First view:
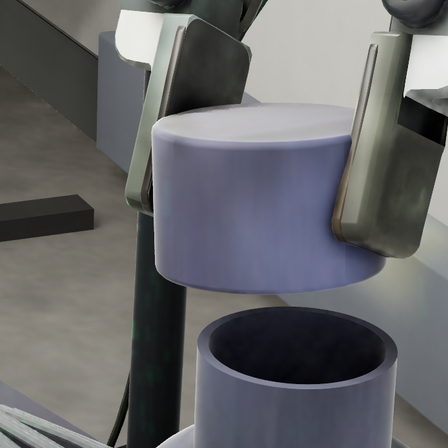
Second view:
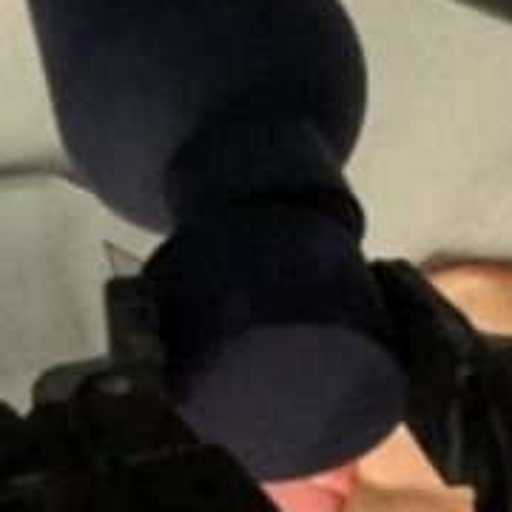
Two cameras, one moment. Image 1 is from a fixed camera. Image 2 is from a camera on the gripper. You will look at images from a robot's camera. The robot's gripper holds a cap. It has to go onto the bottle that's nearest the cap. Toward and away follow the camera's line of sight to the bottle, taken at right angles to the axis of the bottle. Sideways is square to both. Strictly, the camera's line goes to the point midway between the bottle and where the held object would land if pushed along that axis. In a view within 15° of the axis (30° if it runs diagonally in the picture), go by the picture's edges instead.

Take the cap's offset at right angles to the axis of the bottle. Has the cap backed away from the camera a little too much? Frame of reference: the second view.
No

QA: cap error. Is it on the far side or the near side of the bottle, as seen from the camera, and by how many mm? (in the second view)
Near side, 7.1 mm

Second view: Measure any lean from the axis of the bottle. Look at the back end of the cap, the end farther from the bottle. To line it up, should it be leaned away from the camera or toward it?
Away

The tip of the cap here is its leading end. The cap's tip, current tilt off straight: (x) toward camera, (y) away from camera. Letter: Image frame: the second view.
y

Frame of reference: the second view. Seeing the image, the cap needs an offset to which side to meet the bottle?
The right

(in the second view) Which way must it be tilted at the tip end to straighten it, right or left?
left

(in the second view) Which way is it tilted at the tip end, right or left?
right
